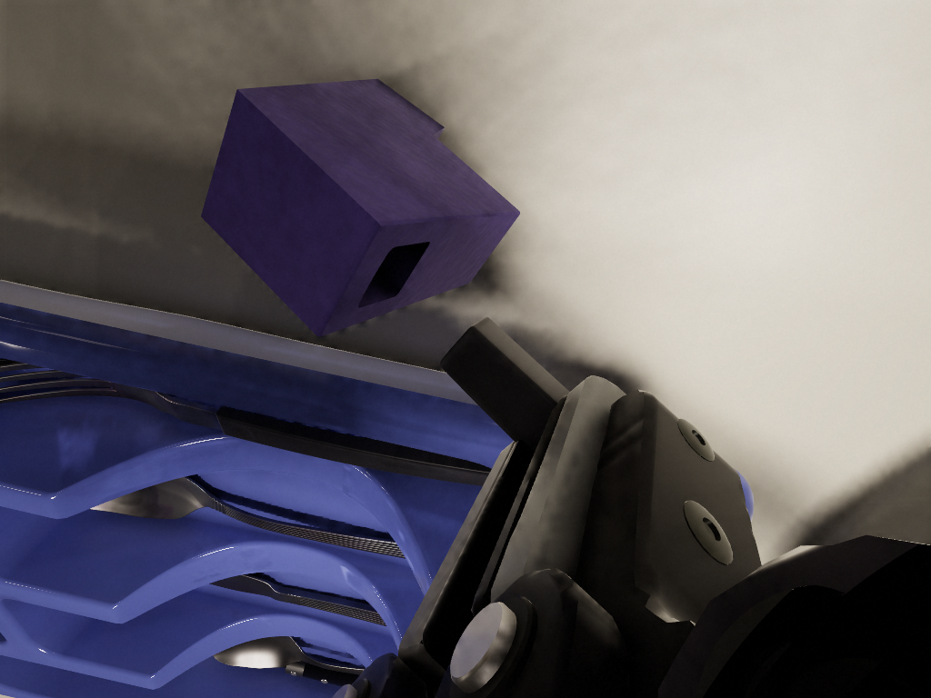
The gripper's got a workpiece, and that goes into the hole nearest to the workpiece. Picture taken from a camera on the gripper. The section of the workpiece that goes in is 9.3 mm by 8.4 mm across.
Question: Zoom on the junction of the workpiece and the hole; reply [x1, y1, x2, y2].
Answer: [310, 200, 520, 410]
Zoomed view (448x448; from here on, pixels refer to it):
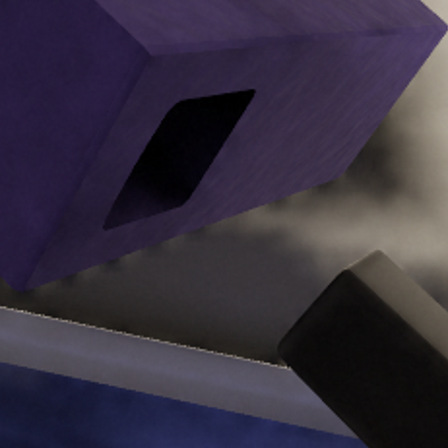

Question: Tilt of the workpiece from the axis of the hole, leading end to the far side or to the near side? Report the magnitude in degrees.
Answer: 5 deg to the near side

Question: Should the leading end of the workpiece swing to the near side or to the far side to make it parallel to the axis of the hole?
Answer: Far side

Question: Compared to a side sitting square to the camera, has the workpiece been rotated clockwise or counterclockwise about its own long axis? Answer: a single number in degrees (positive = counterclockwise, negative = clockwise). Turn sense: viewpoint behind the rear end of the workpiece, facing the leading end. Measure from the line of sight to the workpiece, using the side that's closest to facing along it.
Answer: 23

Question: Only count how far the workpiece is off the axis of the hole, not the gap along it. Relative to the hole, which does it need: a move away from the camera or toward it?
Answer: toward

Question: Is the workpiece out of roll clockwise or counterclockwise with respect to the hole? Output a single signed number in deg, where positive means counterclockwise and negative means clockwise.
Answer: -8

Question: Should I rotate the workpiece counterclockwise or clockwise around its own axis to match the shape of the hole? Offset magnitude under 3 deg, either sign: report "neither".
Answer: Counterclockwise
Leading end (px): [324, 297]
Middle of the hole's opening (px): [179, 159]
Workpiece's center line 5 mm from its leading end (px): [375, 344]
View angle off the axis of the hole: 68 deg
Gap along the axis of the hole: 13 mm
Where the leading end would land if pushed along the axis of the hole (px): [200, 176]
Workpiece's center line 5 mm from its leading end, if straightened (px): [374, 345]
